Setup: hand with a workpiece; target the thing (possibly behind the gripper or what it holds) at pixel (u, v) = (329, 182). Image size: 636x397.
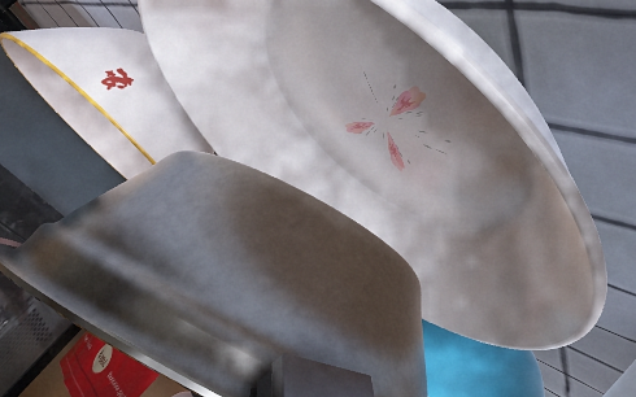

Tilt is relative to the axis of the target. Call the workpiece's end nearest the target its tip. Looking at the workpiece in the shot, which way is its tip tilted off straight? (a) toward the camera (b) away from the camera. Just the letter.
a
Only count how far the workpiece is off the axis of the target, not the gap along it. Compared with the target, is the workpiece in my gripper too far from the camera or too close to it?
It's too far from the camera.
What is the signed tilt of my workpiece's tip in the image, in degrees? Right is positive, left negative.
-13°
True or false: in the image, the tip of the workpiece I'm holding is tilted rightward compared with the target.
False
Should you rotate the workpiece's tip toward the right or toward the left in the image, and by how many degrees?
Toward the right, 13°
